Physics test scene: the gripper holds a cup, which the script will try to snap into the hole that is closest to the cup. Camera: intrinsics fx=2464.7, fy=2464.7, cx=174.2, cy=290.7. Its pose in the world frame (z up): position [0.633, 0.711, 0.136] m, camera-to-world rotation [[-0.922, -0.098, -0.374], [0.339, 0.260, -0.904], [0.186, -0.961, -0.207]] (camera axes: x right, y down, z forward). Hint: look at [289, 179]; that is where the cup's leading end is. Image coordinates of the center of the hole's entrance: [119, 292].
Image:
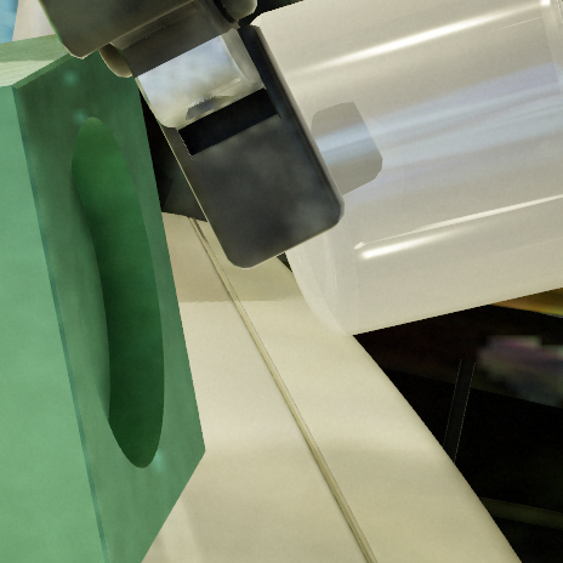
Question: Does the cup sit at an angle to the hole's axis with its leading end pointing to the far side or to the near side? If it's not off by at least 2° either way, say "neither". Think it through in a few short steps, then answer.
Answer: If it were straight, the cup would be seen about 81° from end-on
It's seen about 80° from end-on
Its tail end leans 81 - 80 = 1° to the near side, so its leading end points to the far side
Answer: neither
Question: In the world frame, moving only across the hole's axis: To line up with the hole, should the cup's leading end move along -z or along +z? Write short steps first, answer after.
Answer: Move toward the bottom of the picture ≈ 16.2 mm, along [-0.24, 0.29, -0.93]
Move to the far side ≈ 5.3 mm, along [-0.54, -0.83, -0.12]
z: 16.2 × -0.93 + 5.3 × -0.12 = -15.7 mm
Answer: -z
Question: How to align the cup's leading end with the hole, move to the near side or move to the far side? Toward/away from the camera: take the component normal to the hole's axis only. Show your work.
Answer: Leading end at [289, 179], hole at [119, 292]
Gap along the axis ≈ 36.4 mm
Pushed straight in, it lands at [100, 208]
Its miss has a component of 6.3 px to the near side
Scale that way ≈ 1.19 px/mm
Offset = 6.3 / 1.19 = 5.3 mm
Answer: far side
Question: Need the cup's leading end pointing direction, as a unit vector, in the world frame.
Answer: [0.76, -0.46, -0.46]
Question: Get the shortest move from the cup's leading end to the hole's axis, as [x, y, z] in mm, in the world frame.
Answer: [-6.8, 0.3, -15.6]
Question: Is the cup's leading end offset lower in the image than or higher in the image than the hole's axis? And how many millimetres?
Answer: 16.2 mm higher
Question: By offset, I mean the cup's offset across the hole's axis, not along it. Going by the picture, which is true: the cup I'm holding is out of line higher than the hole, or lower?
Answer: higher
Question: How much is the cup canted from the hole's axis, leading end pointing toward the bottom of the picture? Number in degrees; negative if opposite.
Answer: 6
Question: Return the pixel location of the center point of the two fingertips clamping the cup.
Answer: [331, 240]
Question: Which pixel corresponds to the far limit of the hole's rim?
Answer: [156, 283]
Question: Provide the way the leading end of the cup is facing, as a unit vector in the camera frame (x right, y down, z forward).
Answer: [-0.94, 0.25, 0.22]
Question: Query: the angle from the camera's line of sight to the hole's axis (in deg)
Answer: 77
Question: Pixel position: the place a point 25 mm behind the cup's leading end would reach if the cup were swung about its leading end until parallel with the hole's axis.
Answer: [422, 158]
